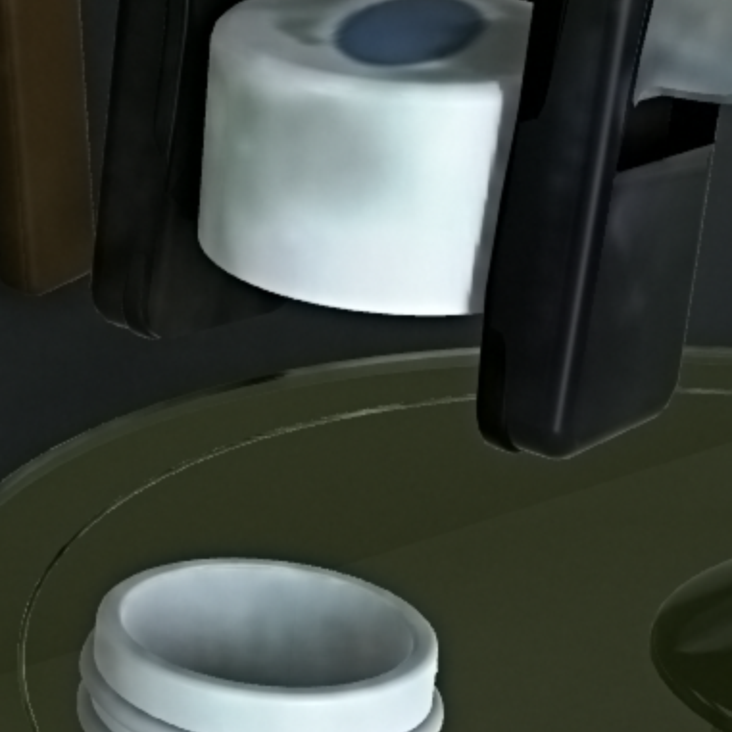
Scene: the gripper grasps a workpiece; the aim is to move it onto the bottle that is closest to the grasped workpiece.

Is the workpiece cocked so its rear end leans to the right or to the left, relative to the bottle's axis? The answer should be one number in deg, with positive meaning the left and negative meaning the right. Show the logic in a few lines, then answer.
Lower end at (395, 245)
10 mm back along its center line: (403, 119)
If it were straight, that would be at (408, 117)
The difference has a component of 4.1 px to the left
At about 13.4 px/mm, that's 4.1 / 13.4 = 0.3 mm
Its rear end leans asin(0.3 / 10) = 2° that way, so its lower end points to the right
So: 2

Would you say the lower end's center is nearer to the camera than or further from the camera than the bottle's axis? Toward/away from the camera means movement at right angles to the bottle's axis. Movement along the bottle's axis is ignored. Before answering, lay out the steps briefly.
Lower end at (395, 245), bottle at (268, 621)
Gap along the axis ≈ 27.2 mm
Pushed straight on, it lands at (361, 578)
Its miss has a component of 52.4 px further from the camera
Scale that way ≈ 5.04 px/mm
Offset = 52.4 / 5.04 = 10.4 mm
So: further

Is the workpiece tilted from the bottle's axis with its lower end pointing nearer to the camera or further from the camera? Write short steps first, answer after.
If it were straight, the workpiece would be seen about 74° from end-on
It's seen about 70° from end-on
Its rear end leans 74 - 70 = 4° nearer to the camera, so its lower end points further from the camera
So: further

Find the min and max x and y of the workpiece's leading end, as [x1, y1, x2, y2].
[197, 181, 593, 316]

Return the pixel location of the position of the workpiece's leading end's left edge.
(198, 231)

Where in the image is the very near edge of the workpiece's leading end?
(391, 315)

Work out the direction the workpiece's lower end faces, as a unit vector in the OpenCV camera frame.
[-0.04, 0.94, 0.33]

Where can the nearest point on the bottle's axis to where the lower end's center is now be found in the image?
(299, 275)

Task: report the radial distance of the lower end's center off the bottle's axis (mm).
12.4 mm
